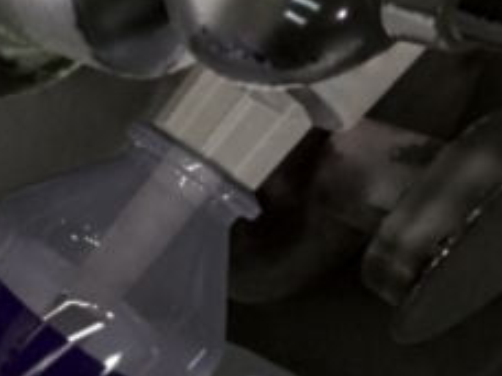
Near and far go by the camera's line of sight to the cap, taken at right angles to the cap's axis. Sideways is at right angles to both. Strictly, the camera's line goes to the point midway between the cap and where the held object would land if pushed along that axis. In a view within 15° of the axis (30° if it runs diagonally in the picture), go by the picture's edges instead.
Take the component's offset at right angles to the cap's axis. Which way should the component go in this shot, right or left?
It should go right.

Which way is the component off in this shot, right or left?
It's off to the left.

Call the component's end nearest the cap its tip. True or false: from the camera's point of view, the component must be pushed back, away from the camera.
False

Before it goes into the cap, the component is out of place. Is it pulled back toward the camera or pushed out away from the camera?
Pushed out
